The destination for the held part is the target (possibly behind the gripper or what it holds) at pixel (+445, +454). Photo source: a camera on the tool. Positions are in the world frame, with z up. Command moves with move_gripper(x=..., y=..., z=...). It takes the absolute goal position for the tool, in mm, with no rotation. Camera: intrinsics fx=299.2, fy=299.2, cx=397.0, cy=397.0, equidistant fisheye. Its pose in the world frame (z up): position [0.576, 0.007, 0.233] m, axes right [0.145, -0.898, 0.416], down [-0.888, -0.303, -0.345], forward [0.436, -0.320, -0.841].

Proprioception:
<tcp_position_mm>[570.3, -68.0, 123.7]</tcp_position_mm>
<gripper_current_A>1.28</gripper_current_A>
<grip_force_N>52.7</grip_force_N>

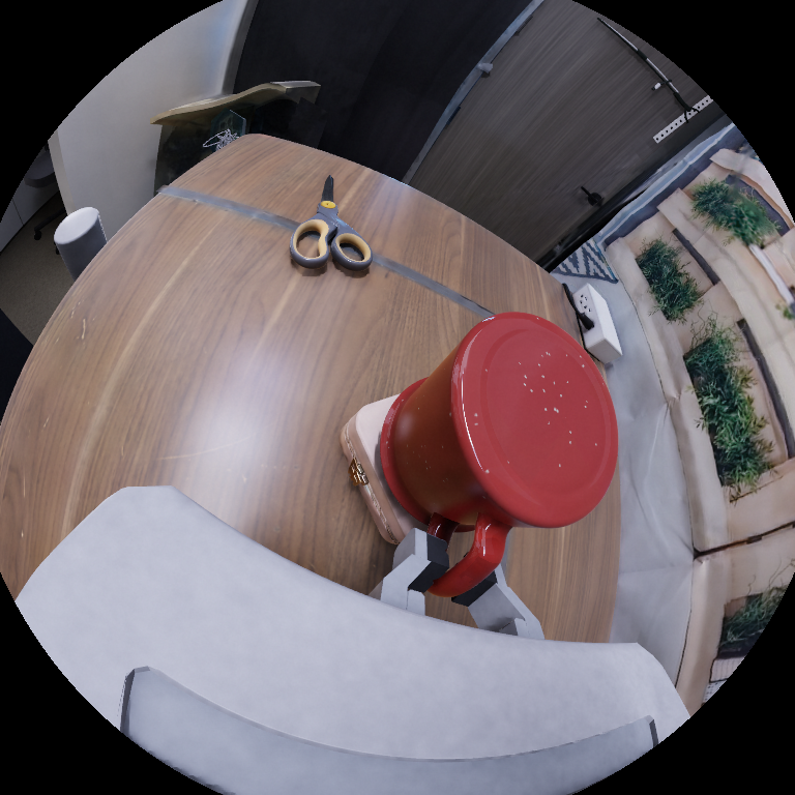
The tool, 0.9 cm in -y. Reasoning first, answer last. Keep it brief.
Now at [570.3, -68.0, 123.7]
Move by [0.0, -9.0, 0.0]
x: 570.3 + 0.0 = 570.3
y: -68.0 - 9.0 = -77.0
z: 123.7 + 0.0 = 123.7
Answer: move_gripper(x=570.3, y=-77.0, z=123.7)

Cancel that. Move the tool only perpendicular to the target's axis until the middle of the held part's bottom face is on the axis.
move_gripper(x=575.0, y=-75.7, z=123.7)
